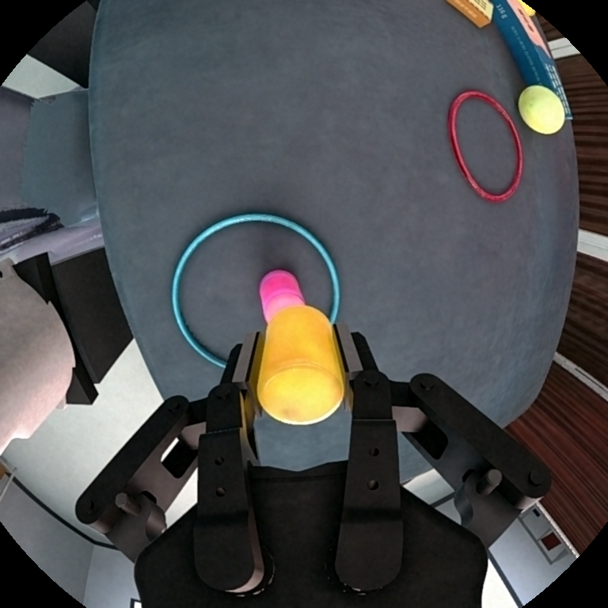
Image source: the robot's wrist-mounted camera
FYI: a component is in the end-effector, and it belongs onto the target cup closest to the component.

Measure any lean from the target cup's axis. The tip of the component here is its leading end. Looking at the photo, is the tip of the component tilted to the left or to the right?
To the right.
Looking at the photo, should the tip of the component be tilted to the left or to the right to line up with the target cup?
To the left.
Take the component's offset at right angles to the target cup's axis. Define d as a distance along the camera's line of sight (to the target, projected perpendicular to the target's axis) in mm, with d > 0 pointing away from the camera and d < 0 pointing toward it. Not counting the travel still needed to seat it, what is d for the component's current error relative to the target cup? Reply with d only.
3.0
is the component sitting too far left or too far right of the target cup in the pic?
too far right
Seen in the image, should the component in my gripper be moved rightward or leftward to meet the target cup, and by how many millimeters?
Leftward, 3.3 mm
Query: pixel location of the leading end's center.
(299, 336)
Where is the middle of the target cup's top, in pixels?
(286, 313)
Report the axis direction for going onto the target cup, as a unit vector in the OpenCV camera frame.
[-0.18, -0.35, 0.92]
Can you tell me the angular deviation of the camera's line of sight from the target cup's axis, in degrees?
24
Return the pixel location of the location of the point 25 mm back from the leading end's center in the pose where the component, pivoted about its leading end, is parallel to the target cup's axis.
(307, 360)
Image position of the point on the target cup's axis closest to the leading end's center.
(292, 333)
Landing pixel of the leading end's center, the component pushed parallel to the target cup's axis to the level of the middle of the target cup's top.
(292, 316)
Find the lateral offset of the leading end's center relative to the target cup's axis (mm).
4.5
